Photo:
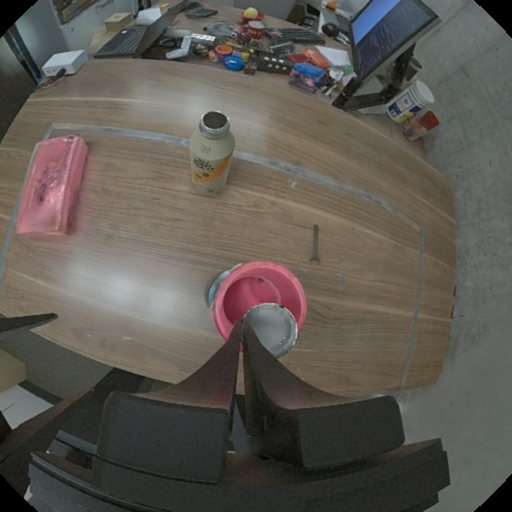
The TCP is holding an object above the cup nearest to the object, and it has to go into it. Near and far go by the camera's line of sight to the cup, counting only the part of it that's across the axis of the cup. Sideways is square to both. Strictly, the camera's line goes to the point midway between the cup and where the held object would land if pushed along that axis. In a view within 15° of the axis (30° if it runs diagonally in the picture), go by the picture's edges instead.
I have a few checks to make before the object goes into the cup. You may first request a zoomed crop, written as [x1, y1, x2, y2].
[170, 260, 350, 440]
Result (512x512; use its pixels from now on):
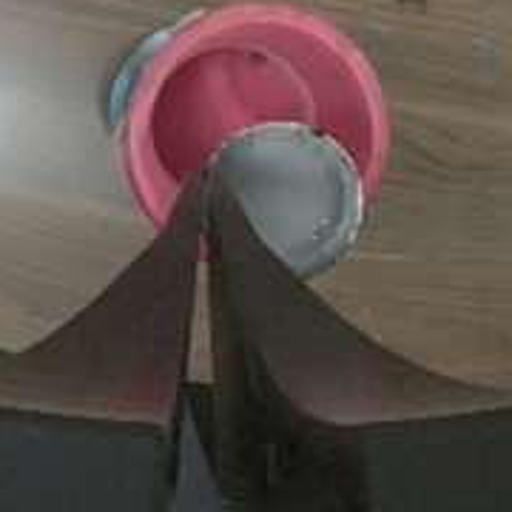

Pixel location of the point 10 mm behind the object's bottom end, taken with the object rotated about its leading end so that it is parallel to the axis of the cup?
(284, 203)

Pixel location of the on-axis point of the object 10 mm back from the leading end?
(278, 201)

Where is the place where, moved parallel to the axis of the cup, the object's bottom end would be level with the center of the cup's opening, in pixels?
(266, 190)

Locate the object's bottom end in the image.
(272, 195)

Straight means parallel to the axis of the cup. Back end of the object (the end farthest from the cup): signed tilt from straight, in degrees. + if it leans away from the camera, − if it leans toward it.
-8°

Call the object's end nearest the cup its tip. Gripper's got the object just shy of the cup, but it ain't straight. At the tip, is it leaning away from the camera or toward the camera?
Away

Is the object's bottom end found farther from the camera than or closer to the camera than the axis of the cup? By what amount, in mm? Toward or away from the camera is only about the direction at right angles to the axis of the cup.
farther, 7 mm

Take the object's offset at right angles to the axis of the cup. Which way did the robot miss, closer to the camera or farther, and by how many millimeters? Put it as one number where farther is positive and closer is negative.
+7 mm
